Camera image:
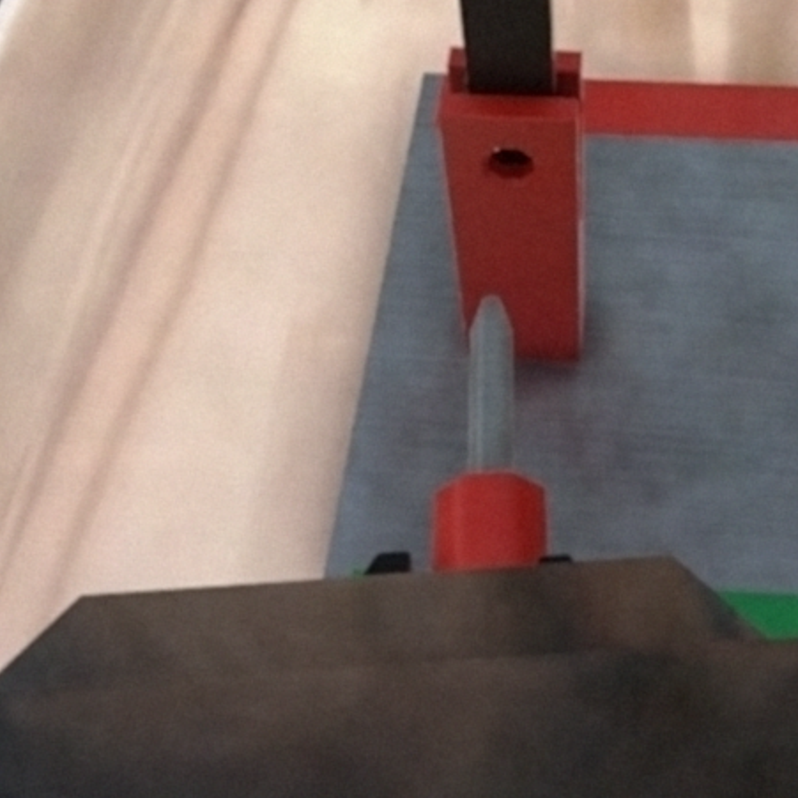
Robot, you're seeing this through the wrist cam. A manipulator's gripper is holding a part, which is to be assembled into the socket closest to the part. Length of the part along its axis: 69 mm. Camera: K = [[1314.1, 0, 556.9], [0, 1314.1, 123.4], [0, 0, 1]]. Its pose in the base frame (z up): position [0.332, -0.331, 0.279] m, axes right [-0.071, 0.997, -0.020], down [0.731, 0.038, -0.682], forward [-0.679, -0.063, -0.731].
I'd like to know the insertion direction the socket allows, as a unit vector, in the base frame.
[-1.00, 0.00, 0.00]

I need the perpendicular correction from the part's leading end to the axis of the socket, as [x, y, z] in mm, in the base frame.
[0.0, -0.1, -3.2]

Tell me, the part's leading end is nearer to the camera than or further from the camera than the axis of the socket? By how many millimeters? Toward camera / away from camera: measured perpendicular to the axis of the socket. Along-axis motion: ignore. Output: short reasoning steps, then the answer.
Leading end at (491, 299), socket at (510, 168)
Gap along the axis ≈ 28.3 mm
Pushed straight in, it lands at (509, 155)
Its miss has a component of 12.7 px nearer to the camera
Scale that way ≈ 4.04 px/mm
Offset = 12.7 / 4.04 = 3.1 mm
Answer: nearer, 3.1 mm

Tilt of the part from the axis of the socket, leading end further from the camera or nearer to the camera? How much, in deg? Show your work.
Leading end at (491, 299)
30 mm back along its center line: (491, 479)
If it were straight, that would be at (467, 486)
The difference has a component of 8.0 px nearer to the camera
At about 3.63 px/mm, that's 8.0 / 3.63 = 2.2 mm
Its tail end leans asin(2.2 / 30) = 4° that way, so its leading end points further from the camera
Answer: further, 4 degrees

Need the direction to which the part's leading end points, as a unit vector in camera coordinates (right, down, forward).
[-0.04, -0.69, 0.72]

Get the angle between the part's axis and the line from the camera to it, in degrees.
51 degrees
